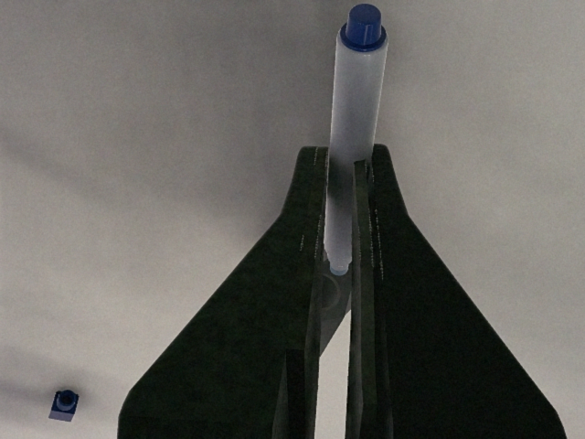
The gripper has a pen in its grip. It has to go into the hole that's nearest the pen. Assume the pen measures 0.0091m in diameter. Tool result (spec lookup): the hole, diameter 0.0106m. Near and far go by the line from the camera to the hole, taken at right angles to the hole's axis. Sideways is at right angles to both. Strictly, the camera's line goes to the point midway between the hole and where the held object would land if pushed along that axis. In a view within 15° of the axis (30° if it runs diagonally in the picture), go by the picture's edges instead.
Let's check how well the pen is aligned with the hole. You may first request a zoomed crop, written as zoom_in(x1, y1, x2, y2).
zoom_in(250, 200, 390, 340)
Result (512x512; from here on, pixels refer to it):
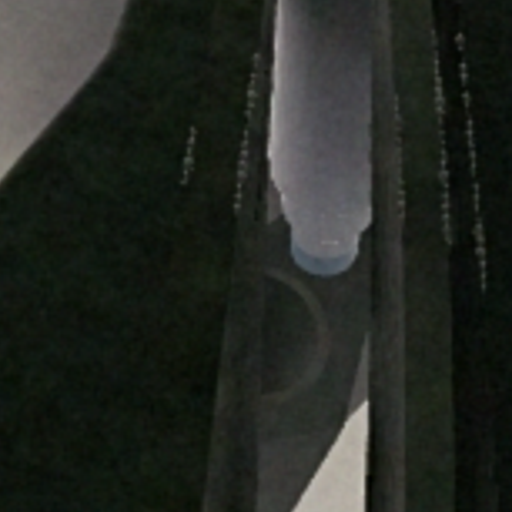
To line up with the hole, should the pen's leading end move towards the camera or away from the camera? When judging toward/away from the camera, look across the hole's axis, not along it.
Towards
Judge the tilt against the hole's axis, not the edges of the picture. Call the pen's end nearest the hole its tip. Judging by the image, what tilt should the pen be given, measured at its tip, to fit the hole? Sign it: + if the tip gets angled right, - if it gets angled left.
-10.1°
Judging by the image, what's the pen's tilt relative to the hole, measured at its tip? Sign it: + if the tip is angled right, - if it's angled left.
10.1°
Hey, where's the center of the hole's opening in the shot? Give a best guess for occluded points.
(253,332)
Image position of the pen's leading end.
(321,272)
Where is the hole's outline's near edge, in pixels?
(226,386)
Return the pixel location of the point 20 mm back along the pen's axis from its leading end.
(335,134)
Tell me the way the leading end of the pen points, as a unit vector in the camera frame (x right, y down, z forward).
[0.01, 0.55, 0.83]
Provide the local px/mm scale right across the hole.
12.7
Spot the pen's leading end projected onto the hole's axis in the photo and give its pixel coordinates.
(274,290)
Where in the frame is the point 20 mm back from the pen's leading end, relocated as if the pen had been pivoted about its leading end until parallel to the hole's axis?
(386,145)
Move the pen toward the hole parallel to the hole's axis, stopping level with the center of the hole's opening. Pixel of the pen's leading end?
(299,314)
